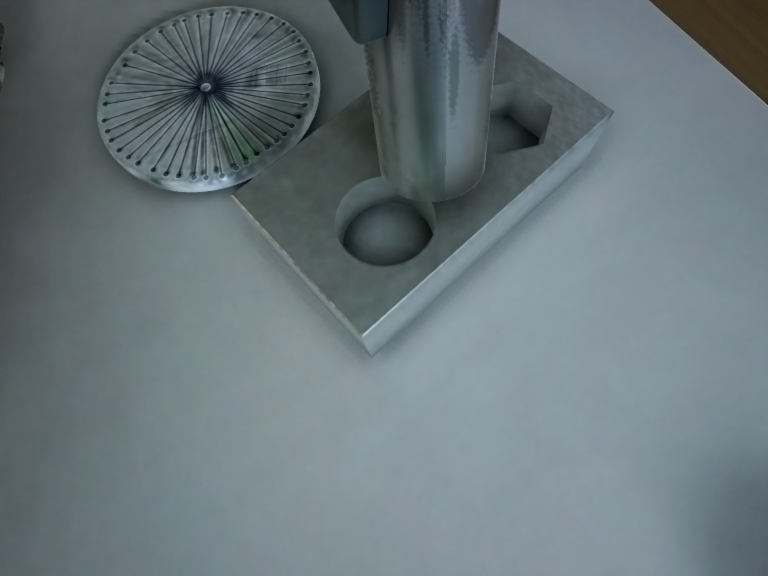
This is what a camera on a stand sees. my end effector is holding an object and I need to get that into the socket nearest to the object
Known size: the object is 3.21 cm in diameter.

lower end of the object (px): x=432, y=167
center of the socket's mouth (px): x=384, y=219
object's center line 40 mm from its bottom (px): x=429, y=33
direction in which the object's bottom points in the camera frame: [0.11, 0.58, 0.81]
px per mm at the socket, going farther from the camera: 2.7
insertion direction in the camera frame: [0.07, 0.34, 0.94]
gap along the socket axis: 12 mm
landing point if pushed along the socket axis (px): x=430, y=187
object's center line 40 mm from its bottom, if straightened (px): x=438, y=63
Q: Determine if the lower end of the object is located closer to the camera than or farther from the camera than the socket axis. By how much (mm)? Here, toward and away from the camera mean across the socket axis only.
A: farther, 11 mm
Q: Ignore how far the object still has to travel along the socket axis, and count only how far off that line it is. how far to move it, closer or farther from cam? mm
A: closer, 11 mm
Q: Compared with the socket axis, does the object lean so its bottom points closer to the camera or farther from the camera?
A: closer
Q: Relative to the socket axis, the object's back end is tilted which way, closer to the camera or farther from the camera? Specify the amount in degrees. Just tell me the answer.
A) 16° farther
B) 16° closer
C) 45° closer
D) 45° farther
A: A
